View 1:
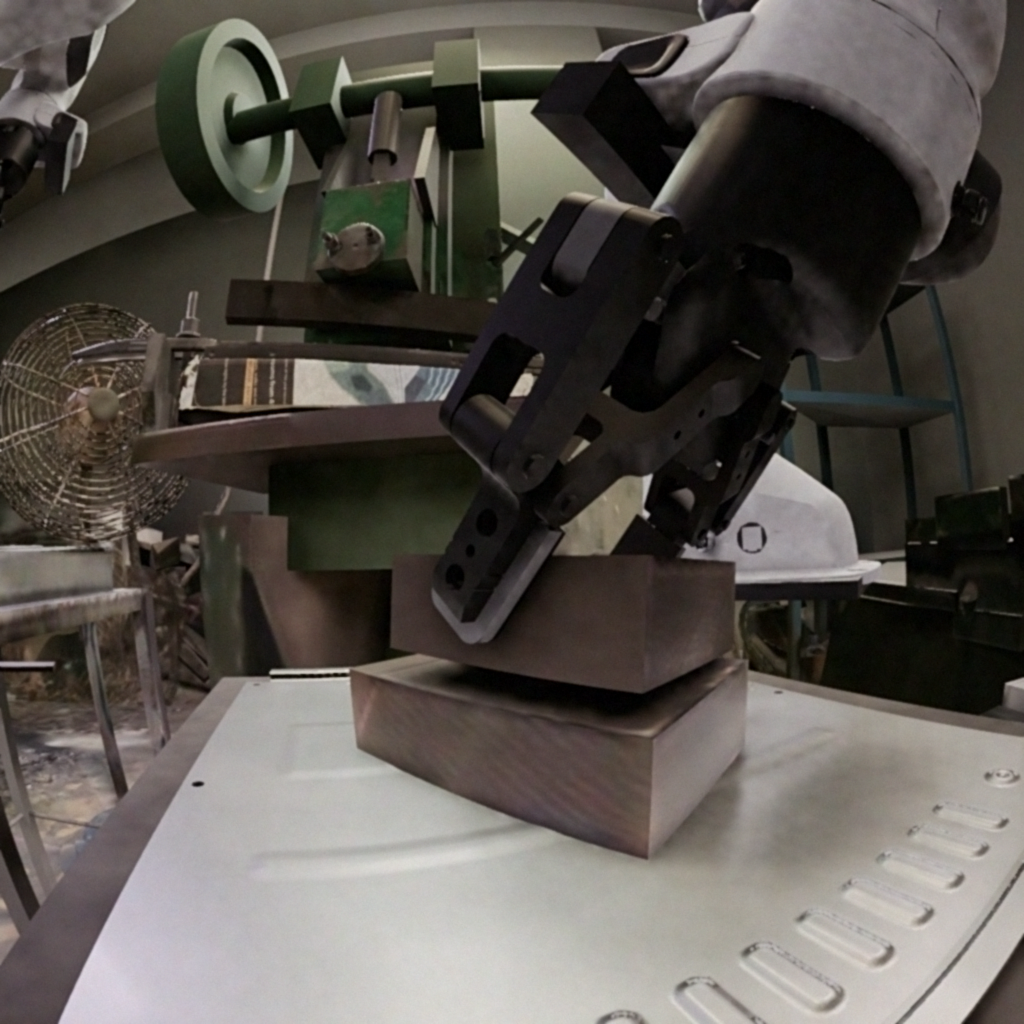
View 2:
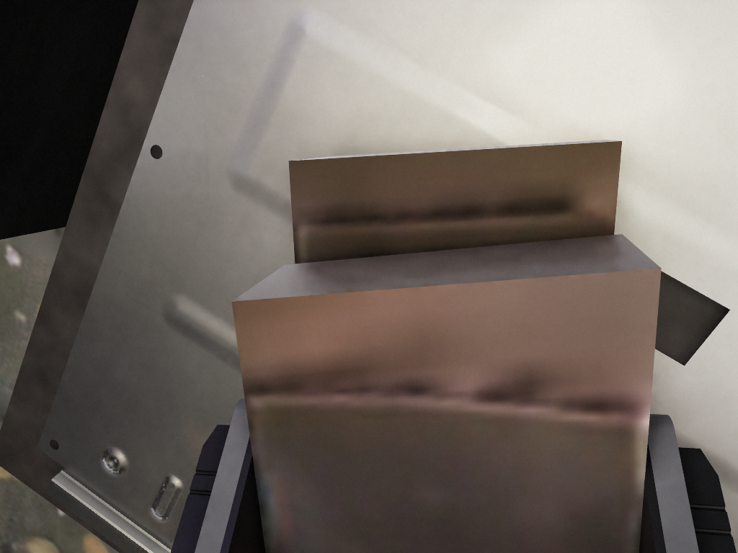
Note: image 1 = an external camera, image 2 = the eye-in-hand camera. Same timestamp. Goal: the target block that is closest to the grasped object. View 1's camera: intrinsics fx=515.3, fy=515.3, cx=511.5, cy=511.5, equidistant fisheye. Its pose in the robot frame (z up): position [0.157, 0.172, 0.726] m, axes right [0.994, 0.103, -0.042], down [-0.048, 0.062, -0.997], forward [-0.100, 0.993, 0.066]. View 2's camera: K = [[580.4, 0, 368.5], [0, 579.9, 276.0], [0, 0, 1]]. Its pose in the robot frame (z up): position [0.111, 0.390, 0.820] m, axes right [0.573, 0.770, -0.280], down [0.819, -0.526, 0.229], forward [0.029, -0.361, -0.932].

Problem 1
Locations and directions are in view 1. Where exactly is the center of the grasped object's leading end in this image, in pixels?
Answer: [561, 652]
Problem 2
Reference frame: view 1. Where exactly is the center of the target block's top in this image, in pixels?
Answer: [541, 670]
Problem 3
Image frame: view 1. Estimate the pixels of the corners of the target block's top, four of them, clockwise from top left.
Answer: [344, 667], [490, 637], [750, 658], [653, 740]
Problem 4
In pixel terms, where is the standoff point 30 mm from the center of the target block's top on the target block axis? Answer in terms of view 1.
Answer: [537, 579]
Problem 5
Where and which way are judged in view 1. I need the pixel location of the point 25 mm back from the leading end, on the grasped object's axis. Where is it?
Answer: [564, 574]
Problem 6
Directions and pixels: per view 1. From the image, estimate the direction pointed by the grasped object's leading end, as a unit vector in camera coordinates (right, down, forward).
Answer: [-0.03, 0.99, -0.11]
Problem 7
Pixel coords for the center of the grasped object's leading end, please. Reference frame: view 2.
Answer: [446, 421]
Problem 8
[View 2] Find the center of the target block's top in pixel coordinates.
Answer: [441, 383]
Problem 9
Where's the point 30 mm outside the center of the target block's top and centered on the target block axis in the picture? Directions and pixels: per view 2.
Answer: [417, 442]
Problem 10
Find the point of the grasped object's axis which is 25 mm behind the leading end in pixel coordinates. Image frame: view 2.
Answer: [437, 482]
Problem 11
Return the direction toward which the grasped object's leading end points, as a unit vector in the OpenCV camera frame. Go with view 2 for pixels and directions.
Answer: [0.20, -0.25, 0.95]
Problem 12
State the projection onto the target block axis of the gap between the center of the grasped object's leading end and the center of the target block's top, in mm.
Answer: 6.4 mm
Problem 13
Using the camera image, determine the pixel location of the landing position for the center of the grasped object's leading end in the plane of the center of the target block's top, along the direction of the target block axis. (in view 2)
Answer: [450, 409]
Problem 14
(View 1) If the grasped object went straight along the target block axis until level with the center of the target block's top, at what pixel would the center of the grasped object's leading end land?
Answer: [562, 671]
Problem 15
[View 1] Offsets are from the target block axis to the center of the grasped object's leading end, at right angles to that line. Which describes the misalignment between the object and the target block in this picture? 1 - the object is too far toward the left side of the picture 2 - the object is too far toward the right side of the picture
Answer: 2
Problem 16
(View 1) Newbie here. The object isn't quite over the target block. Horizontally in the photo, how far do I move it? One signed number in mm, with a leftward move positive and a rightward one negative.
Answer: +6.8 mm
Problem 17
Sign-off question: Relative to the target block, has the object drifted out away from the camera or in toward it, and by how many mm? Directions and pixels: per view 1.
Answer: In toward the camera, 2.4 mm
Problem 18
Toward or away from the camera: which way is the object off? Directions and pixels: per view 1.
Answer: Toward the camera
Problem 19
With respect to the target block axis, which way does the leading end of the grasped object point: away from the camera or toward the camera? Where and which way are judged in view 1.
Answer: Toward
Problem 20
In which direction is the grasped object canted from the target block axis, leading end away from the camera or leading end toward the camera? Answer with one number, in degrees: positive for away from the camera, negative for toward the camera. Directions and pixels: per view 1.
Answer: -3
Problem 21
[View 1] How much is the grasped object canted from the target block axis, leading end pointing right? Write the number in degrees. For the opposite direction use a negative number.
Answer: -4
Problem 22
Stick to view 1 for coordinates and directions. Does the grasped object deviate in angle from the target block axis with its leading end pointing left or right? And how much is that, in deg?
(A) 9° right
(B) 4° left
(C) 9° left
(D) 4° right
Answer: B
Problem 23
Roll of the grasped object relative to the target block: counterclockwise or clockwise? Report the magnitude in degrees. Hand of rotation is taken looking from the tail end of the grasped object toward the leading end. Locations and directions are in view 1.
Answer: Counterclockwise, 1°
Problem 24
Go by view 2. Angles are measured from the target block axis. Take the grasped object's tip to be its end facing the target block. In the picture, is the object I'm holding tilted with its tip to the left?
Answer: Yes
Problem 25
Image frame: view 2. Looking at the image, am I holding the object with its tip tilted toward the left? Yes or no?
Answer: Yes
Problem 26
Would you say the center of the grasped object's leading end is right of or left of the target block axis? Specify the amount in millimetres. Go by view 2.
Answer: Right, 4.3 mm
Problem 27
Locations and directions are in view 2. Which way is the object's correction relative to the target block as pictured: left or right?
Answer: Left
